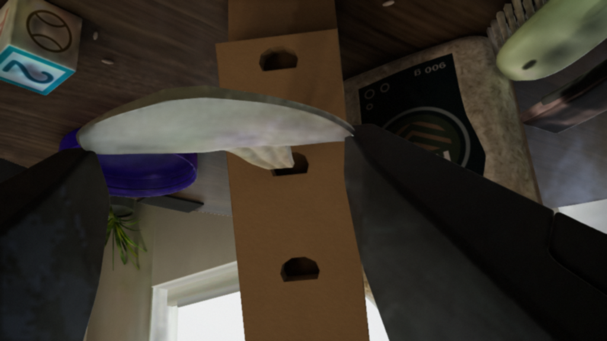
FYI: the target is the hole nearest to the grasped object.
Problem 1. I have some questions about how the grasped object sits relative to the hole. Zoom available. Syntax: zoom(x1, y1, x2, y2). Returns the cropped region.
zoom(230, 110, 330, 210)
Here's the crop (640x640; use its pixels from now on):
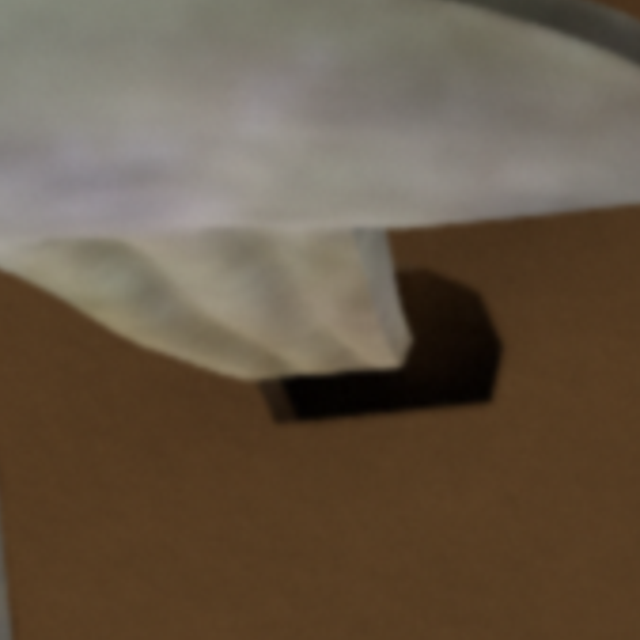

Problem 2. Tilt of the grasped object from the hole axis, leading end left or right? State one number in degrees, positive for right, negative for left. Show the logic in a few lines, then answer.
Leading end at [324, 344]
50 mm back along its center line: [245, 289]
If it were straight, that would be at [184, 324]
The difference has a component of 60.4 px right
At about 22.91 px/mm, that's 60.4 / 22.91 = 2.6 mm
Its back end leans asin(2.6 / 50) = 3° that way, so its leading end points left
Final answer: -3

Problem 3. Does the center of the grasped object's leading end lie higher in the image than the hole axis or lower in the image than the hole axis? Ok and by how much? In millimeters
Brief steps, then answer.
Leading end at [324, 344], hole at [375, 339]
Gap along the axis ≈ 12.3 mm
Pushed straight in, it lands at [348, 347]
Its miss has a component of 8.3 px down in the image
Scale that way ≈ 16.51 px/mm
Offset = 8.3 / 16.51 = 0.5 mm
Final answer: lower, 0.5 mm

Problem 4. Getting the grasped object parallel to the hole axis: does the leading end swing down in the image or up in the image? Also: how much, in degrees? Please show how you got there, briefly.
Leading end at [324, 344]
50 mm back along its center line: [245, 289]
If it were straight, that would be at [184, 324]
The difference has a component of 35.7 px up in the image
At about 23.11 px/mm, that's 35.7 / 23.11 = 1.5 mm
Its back end leans asin(1.5 / 50) = 2° that way, so its leading end points down in the image
Final answer: up, 2 degrees
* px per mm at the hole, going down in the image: 16.5
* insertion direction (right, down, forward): [0.08, 0.01, 1.00]
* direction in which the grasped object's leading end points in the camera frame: [0.03, 0.04, 1.00]
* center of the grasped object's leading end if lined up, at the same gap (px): [352, 335]
